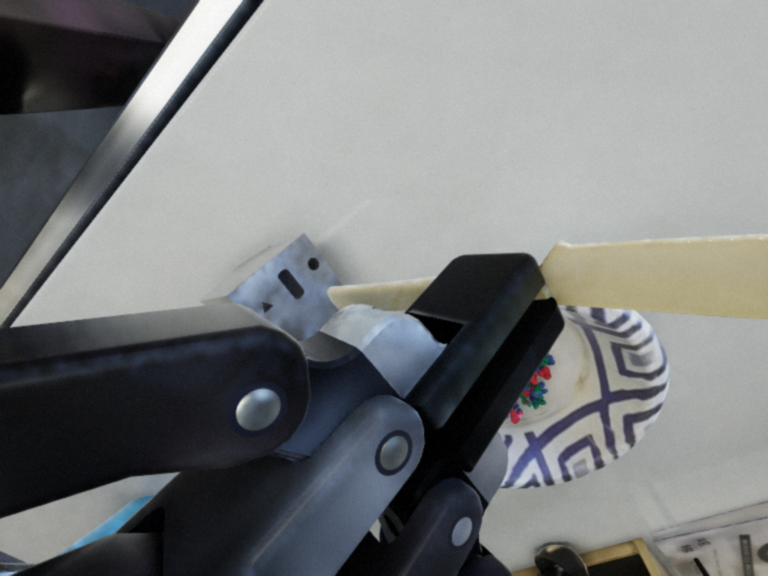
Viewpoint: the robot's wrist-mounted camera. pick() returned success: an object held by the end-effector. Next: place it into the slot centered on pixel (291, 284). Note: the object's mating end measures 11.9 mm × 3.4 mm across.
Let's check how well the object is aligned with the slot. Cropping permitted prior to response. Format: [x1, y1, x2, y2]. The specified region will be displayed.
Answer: [230, 200, 410, 380]
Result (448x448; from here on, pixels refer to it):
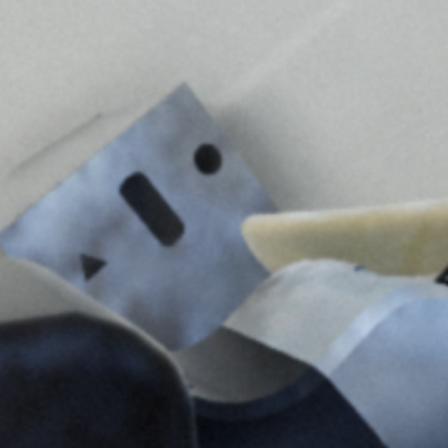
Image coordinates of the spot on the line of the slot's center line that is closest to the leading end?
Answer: (229, 195)
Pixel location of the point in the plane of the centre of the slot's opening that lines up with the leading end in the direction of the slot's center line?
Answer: (179, 256)
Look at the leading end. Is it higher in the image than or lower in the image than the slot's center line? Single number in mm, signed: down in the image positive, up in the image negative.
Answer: +9.0
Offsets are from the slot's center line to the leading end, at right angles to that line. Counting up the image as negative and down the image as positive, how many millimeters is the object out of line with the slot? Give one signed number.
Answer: +9.0 mm
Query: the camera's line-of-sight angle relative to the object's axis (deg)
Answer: 32.6
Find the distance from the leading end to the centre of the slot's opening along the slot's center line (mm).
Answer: 25.7
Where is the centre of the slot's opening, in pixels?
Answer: (152, 209)
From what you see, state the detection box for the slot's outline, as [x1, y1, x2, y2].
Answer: [119, 172, 184, 246]
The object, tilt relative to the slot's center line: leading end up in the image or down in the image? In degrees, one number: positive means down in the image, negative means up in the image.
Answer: -1.5
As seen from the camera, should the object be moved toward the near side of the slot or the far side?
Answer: near
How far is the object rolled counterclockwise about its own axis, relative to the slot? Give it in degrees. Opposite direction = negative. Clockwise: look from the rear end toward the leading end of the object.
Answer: +0.3
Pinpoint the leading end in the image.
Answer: (258, 249)
